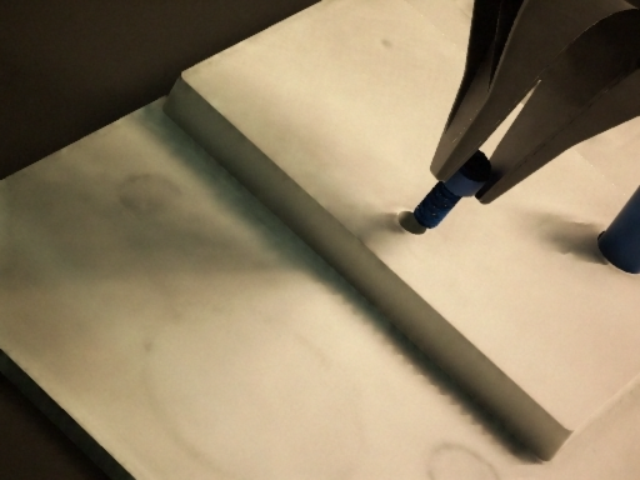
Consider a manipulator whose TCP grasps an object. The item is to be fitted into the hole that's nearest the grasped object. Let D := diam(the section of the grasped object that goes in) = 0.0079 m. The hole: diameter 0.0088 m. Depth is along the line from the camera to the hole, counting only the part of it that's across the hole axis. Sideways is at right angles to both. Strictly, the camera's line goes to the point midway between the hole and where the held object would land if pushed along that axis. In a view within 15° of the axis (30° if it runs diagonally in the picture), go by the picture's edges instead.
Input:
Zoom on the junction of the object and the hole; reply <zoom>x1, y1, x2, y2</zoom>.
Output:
<zoom>350, 130, 490, 270</zoom>
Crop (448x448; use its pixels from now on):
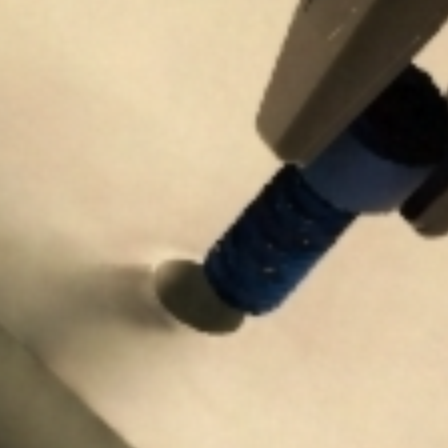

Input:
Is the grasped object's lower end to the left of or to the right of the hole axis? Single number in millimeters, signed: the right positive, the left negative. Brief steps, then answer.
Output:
Leading end at [241, 281], hole at [198, 295]
Gap along the axis ≈ 3.3 mm
Pushed straight in, it lands at [224, 306]
Its miss has a component of 27.6 px to the right
Scale that way ≈ 11.34 px/mm
Offset = 27.6 / 11.34 = 2.4 mm
Answer: 2.4

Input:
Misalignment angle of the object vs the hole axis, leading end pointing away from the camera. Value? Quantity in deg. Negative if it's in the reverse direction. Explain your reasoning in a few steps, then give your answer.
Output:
Leading end at [241, 281]
20 mm back along its center line: [349, 156]
If it were straight, that would be at [347, 126]
The difference has a component of 20.6 px nearer to the camera
At about 6.59 px/mm, that's 20.6 / 6.59 = 3.1 mm
Its upper end leans asin(3.1 / 20) = 9° that way, so its leading end points further from the camera
Answer: 9

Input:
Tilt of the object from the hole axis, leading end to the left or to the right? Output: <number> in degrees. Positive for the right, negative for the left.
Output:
-5

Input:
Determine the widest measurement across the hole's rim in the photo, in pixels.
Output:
101

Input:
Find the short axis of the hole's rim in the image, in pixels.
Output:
59
